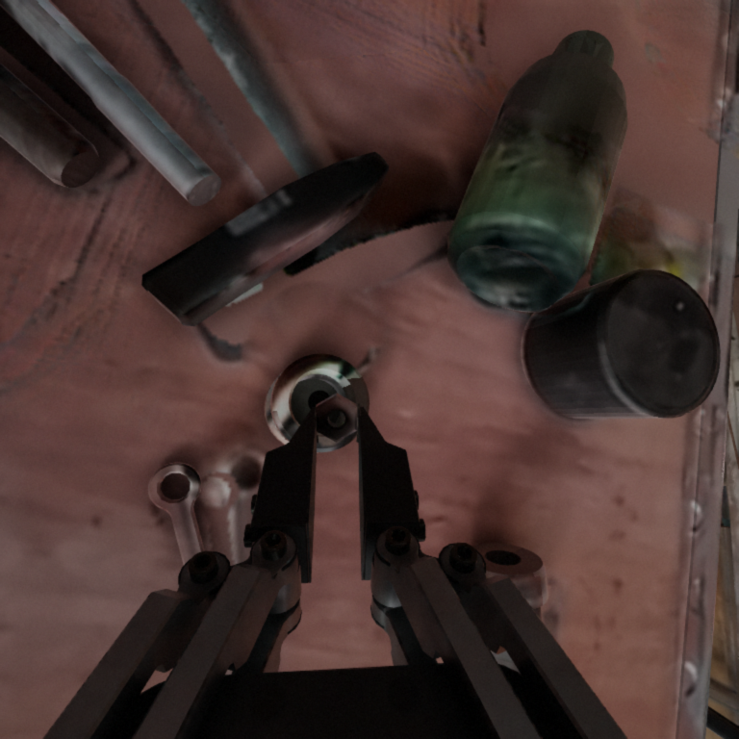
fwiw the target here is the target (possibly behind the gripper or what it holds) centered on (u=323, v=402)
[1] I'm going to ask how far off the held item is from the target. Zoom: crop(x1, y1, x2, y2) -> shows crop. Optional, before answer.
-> crop(260, 350, 410, 500)
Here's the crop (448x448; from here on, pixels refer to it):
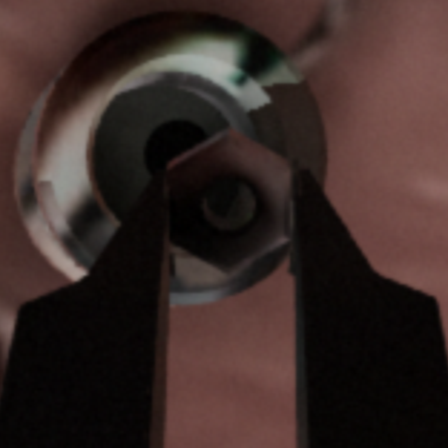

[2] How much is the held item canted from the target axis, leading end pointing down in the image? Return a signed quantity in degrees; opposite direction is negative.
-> -9

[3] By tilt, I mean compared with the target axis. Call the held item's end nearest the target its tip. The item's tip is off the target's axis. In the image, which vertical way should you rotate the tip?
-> Down

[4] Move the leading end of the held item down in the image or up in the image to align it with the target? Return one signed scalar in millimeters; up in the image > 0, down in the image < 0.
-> 5

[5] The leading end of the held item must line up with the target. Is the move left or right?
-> left

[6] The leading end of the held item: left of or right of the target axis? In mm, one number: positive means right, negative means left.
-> 3

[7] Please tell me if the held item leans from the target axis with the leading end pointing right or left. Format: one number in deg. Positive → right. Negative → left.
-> 12

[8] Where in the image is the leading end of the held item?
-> (229,193)

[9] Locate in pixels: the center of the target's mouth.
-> (189,154)

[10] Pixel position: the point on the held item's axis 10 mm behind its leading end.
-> (228,205)

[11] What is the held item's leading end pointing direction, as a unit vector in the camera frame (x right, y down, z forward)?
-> [-0.07, -0.03, 1.00]

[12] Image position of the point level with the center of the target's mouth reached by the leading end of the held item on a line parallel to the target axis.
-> (210,194)
